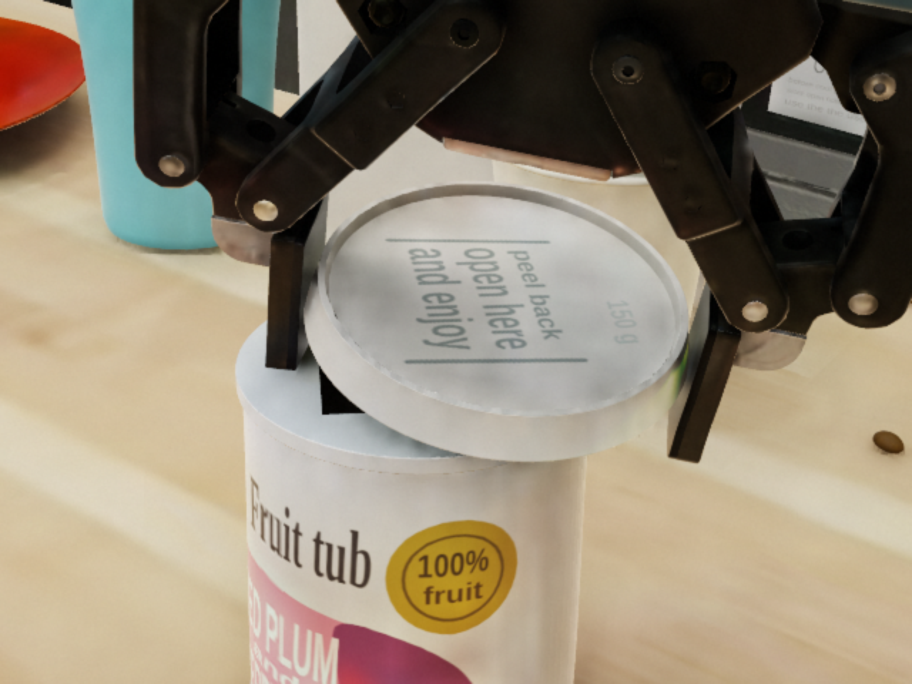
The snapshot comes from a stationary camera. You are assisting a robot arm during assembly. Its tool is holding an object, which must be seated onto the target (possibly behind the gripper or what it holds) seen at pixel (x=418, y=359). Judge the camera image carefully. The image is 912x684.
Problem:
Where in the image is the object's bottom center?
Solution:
(497, 324)
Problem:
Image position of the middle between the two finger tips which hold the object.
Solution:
(478, 424)
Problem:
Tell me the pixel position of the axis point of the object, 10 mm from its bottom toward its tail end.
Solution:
(504, 286)
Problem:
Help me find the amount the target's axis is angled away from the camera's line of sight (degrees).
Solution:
62.0
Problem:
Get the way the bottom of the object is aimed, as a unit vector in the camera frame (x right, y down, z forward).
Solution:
[-0.12, 0.76, 0.64]
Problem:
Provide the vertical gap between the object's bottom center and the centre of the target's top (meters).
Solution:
0.0096
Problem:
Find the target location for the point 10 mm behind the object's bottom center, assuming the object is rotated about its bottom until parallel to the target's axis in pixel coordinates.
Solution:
(499, 280)
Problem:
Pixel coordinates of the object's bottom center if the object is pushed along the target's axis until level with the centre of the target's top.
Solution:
(495, 365)
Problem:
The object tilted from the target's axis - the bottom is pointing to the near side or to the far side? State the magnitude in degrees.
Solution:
13.0 degrees to the far side
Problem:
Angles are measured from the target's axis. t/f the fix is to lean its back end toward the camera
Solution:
false
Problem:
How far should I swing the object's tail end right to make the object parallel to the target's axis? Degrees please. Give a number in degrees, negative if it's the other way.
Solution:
-5.6
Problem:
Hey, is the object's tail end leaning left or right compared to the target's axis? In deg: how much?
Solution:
5.6 degrees right
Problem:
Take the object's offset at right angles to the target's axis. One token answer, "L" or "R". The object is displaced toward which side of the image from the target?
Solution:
R
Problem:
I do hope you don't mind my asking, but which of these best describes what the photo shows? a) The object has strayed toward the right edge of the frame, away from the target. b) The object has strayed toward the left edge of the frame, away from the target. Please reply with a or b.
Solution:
a
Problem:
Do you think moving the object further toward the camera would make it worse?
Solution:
Yes
